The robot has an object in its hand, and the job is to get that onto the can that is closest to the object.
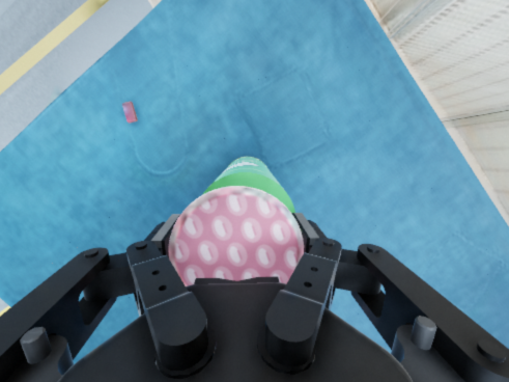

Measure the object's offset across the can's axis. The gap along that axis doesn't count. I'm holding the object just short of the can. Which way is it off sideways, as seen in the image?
Left.
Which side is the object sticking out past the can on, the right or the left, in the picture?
left
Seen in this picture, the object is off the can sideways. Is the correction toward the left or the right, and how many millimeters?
Toward the right, 4.0 mm
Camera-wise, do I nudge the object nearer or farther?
nearer
